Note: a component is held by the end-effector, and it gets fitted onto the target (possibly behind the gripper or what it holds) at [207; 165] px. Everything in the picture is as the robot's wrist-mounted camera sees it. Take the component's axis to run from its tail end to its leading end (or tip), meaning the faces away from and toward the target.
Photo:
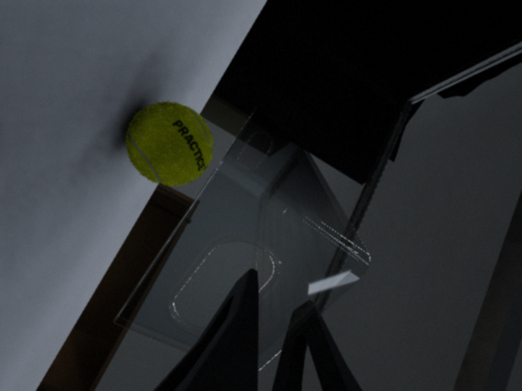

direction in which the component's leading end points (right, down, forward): [-0.81, -0.55, -0.20]
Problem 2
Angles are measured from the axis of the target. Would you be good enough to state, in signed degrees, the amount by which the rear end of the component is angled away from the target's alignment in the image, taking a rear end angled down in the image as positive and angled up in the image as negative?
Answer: +5°
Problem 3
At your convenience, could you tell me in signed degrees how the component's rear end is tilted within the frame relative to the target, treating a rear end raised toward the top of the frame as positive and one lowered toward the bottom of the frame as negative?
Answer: -5°
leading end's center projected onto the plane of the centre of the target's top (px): (209, 161)
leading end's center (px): (216, 165)
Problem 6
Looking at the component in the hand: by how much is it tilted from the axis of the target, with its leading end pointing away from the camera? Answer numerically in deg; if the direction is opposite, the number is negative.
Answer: -1
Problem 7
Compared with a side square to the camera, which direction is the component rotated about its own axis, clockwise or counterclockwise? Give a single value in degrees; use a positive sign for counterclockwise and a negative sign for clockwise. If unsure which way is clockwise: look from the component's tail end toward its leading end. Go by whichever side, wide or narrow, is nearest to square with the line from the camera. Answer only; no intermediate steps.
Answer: 20
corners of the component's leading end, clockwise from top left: (257, 105), (223, 159), (107, 329), (215, 167)
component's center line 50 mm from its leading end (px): (265, 198)
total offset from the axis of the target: 4 mm
